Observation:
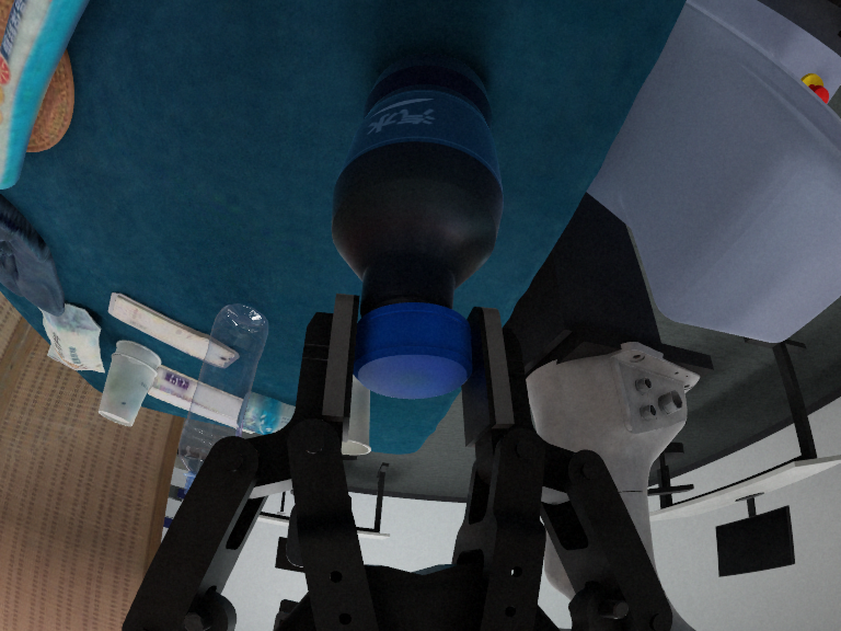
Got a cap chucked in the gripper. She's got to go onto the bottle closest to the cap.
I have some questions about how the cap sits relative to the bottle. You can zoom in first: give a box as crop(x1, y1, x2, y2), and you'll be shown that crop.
crop(330, 230, 530, 430)
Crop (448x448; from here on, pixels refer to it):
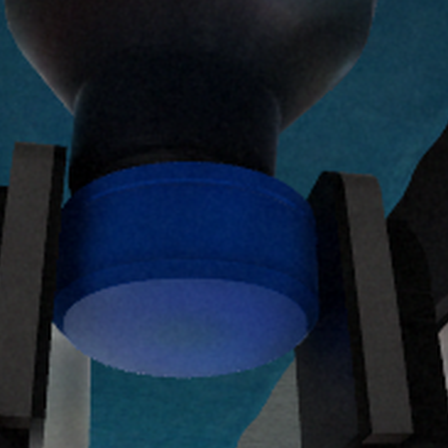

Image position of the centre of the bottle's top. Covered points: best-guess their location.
[168, 202]

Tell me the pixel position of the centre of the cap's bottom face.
[186, 231]

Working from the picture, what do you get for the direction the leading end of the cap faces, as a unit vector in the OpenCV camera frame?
[-0.02, -0.83, 0.56]

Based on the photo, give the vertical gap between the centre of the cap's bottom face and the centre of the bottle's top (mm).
3.3

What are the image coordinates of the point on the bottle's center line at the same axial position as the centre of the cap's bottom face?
[166, 223]

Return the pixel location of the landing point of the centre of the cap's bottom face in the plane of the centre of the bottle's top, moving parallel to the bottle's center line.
[187, 210]

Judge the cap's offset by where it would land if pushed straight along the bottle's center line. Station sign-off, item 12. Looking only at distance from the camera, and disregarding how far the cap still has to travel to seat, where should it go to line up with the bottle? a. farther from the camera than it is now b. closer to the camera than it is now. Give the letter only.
b

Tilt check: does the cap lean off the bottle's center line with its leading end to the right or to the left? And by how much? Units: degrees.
5° left

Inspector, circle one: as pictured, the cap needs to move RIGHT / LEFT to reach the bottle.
Left

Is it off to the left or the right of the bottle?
right

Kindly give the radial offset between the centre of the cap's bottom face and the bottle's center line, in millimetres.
3.1
